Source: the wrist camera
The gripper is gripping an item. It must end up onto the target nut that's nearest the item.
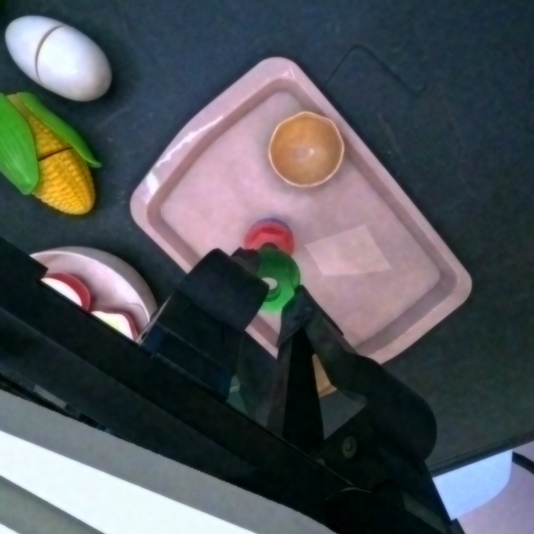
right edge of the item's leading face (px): (300, 277)
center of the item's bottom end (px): (267, 277)
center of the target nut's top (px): (269, 251)
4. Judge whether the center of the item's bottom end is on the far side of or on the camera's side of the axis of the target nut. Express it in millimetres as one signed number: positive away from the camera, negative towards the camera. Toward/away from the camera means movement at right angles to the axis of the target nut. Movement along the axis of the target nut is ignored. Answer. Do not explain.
1.9
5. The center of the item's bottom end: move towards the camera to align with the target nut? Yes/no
yes
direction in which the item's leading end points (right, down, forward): [0.05, -0.26, 0.97]
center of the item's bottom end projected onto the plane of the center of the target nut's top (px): (267, 254)
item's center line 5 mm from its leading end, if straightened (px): (267, 281)
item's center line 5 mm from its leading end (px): (267, 281)
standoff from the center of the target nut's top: 32.3 mm
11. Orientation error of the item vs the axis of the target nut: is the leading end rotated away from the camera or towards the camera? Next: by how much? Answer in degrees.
towards, 1 degree
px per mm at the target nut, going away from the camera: 1.5
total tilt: 1 degree
